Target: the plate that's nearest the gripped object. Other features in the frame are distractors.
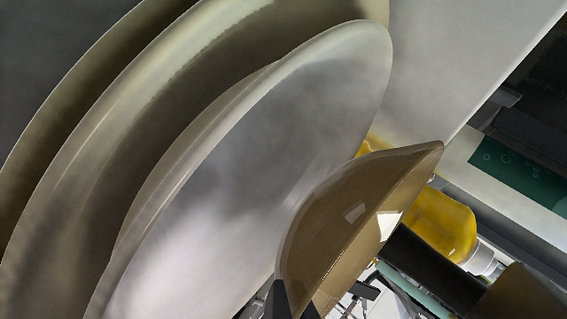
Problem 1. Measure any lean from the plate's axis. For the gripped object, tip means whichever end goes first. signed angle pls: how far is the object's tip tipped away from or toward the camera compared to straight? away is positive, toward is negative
+7°

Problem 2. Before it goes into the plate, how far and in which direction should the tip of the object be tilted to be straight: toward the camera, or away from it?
7° toward the camera

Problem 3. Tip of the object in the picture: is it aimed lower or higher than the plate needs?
higher

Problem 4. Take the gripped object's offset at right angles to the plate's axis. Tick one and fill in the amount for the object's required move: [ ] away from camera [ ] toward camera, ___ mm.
Toward camera, 14 mm

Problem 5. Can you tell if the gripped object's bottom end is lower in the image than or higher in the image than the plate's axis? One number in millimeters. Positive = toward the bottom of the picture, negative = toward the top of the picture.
-15

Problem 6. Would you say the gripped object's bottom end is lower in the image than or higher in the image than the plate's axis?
Higher
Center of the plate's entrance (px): [278, 218]
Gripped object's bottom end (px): [316, 208]
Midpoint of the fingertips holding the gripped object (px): [284, 286]
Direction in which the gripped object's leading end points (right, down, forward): [-0.72, -0.54, 0.43]
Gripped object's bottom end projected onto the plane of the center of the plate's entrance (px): [302, 197]
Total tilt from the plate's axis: 7°
